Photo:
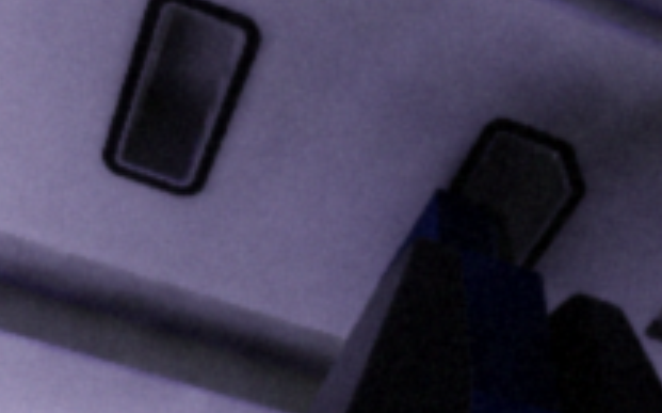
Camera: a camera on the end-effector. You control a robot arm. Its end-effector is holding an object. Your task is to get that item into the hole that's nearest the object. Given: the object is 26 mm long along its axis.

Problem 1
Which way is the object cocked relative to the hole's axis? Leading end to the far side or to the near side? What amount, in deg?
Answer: 5.6° to the near side
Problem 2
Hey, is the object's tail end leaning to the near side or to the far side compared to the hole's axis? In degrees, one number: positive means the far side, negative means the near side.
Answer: 5.6
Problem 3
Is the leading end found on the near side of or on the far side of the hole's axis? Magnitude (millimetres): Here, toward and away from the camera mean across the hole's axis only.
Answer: 3 mm to the far side
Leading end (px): (437, 249)
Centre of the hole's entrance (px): (501, 215)
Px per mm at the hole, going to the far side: 7.1
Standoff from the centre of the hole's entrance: 1 mm
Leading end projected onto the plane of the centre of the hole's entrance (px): (437, 242)
